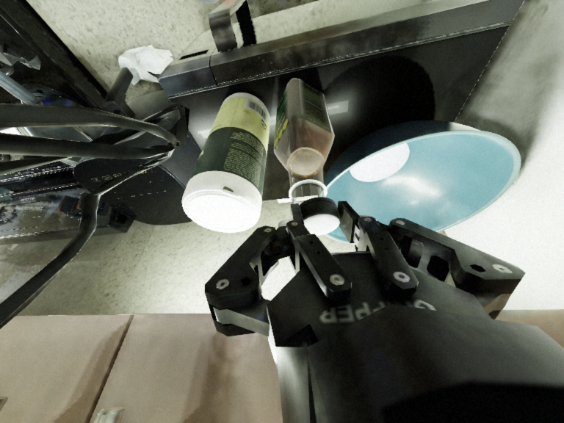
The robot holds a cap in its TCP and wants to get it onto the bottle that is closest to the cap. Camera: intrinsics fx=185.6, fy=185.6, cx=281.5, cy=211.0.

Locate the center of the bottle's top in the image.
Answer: x=308, y=206

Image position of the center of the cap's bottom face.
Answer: x=316, y=209

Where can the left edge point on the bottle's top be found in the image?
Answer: x=291, y=208

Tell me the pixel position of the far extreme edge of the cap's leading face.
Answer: x=316, y=221

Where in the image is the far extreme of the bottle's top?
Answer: x=309, y=216

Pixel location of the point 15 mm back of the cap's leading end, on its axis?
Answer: x=318, y=223

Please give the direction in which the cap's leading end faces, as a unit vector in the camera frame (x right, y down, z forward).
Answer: [-0.05, -0.79, 0.61]

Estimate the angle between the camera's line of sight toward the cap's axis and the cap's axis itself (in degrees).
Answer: 53.2 degrees

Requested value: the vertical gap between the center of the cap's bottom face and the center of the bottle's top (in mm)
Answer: 4.9 mm

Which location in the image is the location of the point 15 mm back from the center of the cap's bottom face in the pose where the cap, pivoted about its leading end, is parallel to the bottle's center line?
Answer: x=317, y=223

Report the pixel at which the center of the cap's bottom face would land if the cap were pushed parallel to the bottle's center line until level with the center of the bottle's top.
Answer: x=315, y=205

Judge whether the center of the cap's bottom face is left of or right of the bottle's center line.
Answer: right

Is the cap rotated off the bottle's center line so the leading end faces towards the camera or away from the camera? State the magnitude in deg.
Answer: away, 1.5 degrees
